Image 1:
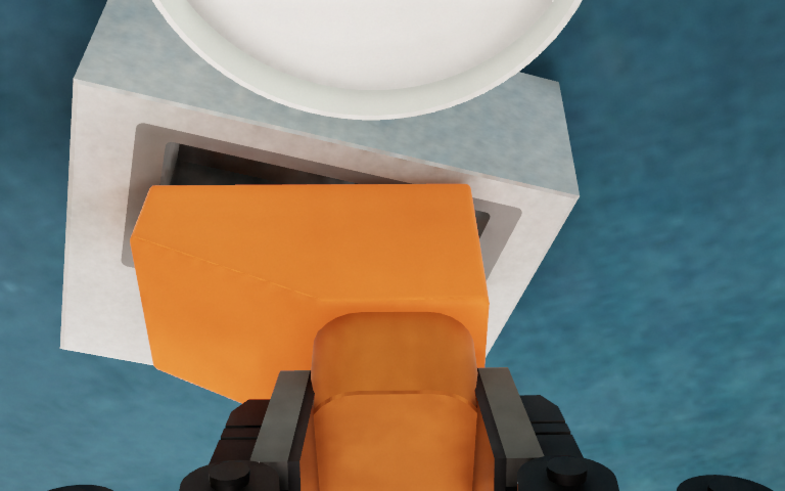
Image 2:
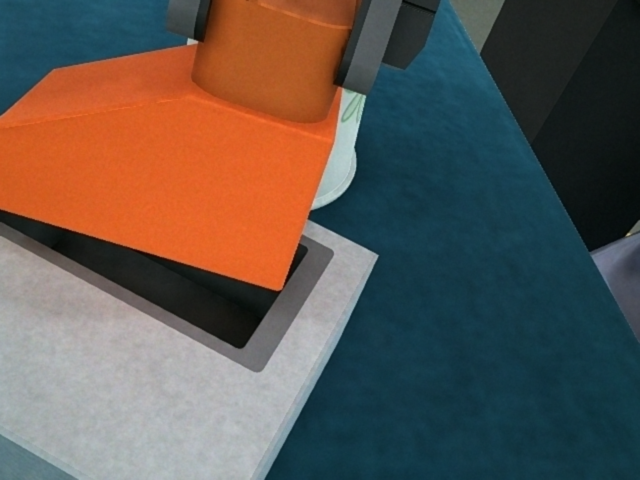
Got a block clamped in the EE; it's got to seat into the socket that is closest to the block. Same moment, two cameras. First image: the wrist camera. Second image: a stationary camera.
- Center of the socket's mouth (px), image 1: (315, 238)
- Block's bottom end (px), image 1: (314, 250)
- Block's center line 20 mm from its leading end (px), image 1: (308, 310)
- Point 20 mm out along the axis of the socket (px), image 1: (307, 309)
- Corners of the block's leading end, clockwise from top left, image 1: (148, 184), (471, 182), (463, 310), (170, 312)
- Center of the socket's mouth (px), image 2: (152, 229)
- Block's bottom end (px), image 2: (157, 210)
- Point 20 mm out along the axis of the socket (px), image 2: (159, 166)
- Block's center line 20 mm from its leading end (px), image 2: (172, 135)
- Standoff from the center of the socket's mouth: 5 mm
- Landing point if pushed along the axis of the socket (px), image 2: (155, 225)
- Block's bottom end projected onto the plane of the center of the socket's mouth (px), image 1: (315, 232)
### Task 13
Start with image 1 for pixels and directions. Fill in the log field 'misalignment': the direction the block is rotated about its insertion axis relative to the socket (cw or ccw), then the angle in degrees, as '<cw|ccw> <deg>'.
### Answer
ccw 16
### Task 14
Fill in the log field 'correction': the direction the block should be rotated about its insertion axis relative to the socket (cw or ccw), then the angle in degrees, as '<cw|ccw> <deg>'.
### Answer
cw 16
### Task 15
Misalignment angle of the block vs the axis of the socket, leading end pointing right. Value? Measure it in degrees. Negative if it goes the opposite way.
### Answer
0
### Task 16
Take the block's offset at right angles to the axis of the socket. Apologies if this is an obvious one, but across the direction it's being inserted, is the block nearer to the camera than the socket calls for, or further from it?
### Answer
nearer
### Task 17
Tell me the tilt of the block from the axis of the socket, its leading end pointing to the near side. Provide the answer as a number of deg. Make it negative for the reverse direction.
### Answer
-11
